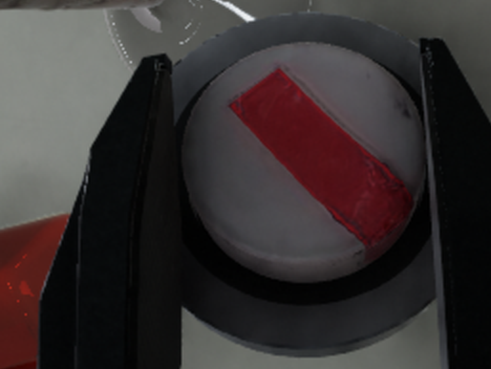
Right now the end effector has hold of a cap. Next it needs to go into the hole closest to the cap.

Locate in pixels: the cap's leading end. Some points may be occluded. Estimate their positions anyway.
(306, 174)
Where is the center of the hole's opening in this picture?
(305, 168)
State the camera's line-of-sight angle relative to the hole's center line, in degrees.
18°
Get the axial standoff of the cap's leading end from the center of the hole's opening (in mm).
2.7 mm
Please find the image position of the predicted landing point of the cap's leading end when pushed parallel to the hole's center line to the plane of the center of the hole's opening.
(306, 178)
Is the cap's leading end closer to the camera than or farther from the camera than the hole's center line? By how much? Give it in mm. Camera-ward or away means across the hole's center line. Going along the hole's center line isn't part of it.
closer, 1.9 mm
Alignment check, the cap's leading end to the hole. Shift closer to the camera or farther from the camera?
farther
